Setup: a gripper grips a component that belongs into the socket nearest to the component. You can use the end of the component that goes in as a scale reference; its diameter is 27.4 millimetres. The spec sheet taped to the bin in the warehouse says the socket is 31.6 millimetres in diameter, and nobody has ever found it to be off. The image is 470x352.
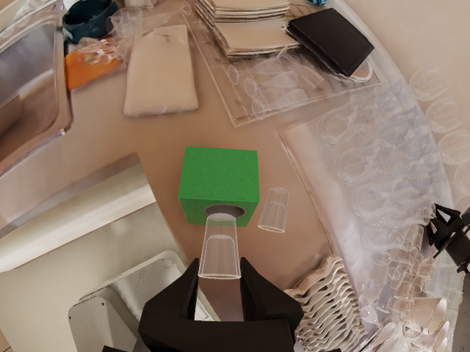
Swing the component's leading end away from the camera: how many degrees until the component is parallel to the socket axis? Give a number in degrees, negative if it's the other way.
-3
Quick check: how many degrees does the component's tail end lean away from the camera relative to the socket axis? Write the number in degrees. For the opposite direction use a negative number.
-3
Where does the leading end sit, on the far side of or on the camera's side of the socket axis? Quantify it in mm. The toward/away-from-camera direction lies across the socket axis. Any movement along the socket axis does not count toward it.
Can't tell exactly from this view: probably between 4 mm to the far side and 14 mm to the far side. A closer look or another angle would help.
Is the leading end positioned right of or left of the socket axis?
Left
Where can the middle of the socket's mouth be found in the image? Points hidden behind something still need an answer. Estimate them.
[225, 212]
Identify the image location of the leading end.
[221, 218]
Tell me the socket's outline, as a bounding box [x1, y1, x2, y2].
[205, 204, 244, 218]
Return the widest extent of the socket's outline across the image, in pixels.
39 px
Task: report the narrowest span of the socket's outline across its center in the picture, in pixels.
13 px
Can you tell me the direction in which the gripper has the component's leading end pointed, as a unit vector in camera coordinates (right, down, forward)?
[0.01, -0.84, 0.54]
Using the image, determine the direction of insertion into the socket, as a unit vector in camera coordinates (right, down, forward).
[0.01, -0.87, 0.50]
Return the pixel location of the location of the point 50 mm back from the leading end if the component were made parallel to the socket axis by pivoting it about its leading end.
[219, 276]
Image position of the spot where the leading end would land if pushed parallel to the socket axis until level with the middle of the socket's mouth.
[221, 216]
